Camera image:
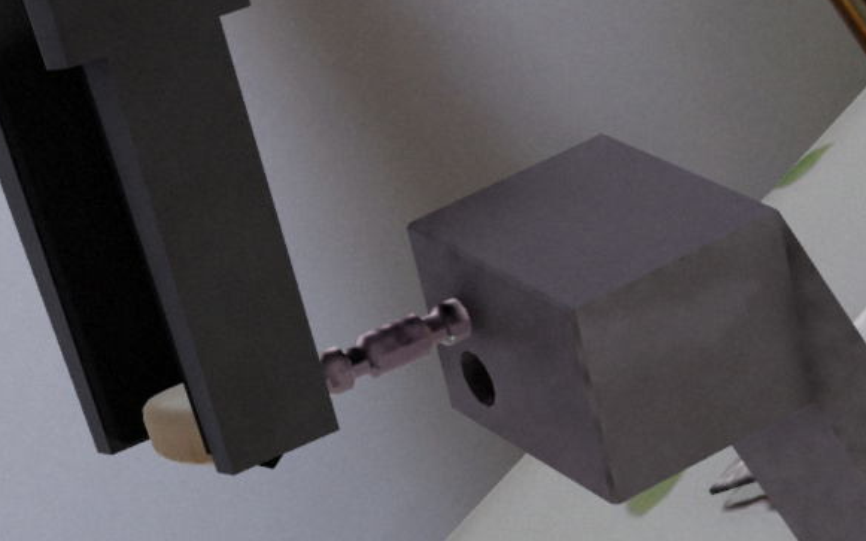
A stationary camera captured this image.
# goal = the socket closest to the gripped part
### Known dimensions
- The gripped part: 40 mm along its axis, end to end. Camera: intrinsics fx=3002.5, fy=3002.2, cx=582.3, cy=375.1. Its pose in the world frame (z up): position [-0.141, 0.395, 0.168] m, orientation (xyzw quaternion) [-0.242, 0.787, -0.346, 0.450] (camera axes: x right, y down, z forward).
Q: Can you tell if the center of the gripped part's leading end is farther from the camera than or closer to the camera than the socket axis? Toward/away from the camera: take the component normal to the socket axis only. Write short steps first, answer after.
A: Leading end at (459, 318), socket at (477, 378)
Gap along the axis ≈ 0.6 mm
Pushed straight in, it lands at (463, 316)
Its miss has a component of 14.7 px closer to the camera
Scale that way ≈ 3.27 px/mm
Offset = 14.7 / 3.27 = 4.5 mm
Answer: Closer
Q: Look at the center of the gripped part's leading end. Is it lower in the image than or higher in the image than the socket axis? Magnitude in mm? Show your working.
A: Leading end at (459, 318), socket at (477, 378)
Gap along the axis ≈ 0.6 mm
Pushed straight in, it lands at (463, 316)
Its miss has a component of 62.6 px up in the image
Scale that way ≈ 8.49 px/mm
Offset = 62.6 / 8.49 = 7.4 mm
Answer: 7.4 mm higher
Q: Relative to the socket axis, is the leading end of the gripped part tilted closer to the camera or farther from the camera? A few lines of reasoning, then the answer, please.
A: If it were straight, the gripped part would be seen about 67° from end-on
It's seen about 63° from end-on
Its back end leans 67 - 63 = 4° closer to the camera, so its leading end points farther from the camera
Answer: Farther
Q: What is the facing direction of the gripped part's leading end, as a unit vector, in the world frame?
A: [0.06, -0.94, -0.33]
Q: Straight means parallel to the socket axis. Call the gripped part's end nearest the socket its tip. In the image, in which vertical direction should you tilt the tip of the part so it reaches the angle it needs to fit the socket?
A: Up
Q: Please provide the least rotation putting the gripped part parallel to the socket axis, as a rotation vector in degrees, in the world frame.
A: [-3, 1, -3]
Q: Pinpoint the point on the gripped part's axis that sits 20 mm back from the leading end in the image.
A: (314, 380)
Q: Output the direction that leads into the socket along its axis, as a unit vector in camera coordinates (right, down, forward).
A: [0.81, -0.41, 0.41]
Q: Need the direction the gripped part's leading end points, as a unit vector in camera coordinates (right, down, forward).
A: [0.80, -0.36, 0.47]
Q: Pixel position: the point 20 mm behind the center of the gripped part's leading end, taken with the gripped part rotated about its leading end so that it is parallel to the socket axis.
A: (314, 388)
